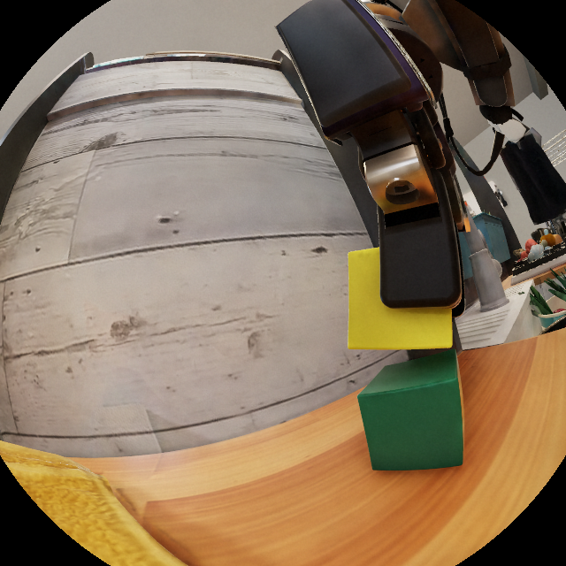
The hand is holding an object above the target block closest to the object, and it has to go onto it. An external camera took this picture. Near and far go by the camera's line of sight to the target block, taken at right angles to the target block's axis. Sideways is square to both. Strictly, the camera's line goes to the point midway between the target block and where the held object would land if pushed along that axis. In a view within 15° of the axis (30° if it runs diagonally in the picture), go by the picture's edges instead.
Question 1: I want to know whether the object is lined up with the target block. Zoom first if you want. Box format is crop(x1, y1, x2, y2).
crop(240, 260, 470, 490)
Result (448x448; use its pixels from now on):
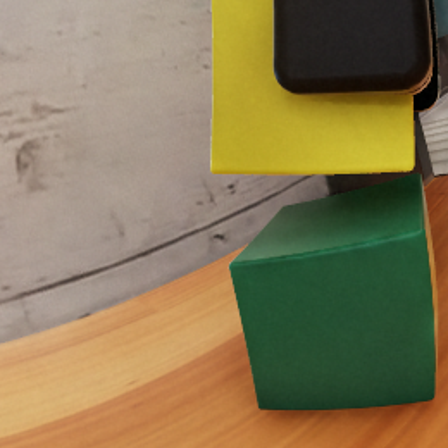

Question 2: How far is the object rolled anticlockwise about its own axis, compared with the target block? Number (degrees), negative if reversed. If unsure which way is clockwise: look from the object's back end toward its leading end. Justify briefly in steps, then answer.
Across its leading end, its midline runs from [236, 172] to [405, 168]
Matched to the target block, that would run from [240, 171] to [406, 168]
So it's rolled about 6° anticlockwise
Final answer: 6

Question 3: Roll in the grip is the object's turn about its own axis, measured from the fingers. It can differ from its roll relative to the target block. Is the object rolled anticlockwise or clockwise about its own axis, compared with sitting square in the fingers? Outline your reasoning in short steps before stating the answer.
Across its leading end, its midline runs from [236, 172] to [405, 168]
Square in the fingers, that would run from [242, 171] to [405, 169]
So it's rolled about 11° anticlockwise
Final answer: Anticlockwise

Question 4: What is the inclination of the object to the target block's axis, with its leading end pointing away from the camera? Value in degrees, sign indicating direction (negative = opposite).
-10

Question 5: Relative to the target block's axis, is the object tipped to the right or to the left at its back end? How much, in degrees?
15° right

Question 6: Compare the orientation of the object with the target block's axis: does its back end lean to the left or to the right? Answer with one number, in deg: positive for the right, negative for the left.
15
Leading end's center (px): [319, 172]
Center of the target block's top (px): [337, 215]
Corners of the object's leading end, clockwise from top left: [208, 174], [257, 170], [399, 167], [414, 170]
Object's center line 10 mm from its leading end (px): [320, 111]
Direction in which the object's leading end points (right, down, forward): [-0.06, 0.97, -0.25]
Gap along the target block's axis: 7.9 mm
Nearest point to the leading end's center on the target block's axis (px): [327, 170]
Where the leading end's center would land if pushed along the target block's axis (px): [329, 216]
